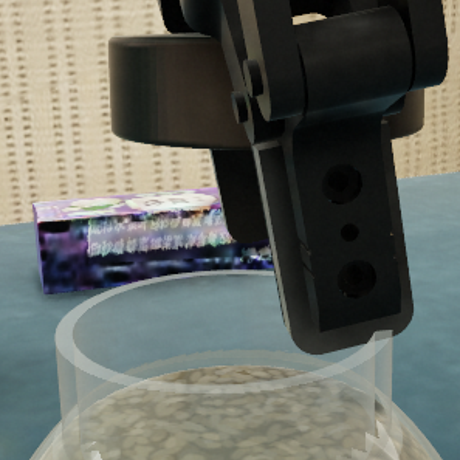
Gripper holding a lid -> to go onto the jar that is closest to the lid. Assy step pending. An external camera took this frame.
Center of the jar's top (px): (224, 319)
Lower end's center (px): (266, 127)
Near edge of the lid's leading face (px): (271, 150)
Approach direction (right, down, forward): [0.03, 0.97, 0.22]
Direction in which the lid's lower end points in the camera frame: [0.02, 0.98, 0.22]
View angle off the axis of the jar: 69°
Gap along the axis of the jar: 30.7 mm
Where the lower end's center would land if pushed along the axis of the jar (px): (269, 265)
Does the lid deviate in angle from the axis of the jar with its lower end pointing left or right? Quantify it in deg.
0°
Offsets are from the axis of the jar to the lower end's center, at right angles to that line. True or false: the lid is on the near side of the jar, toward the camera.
False
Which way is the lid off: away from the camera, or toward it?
away
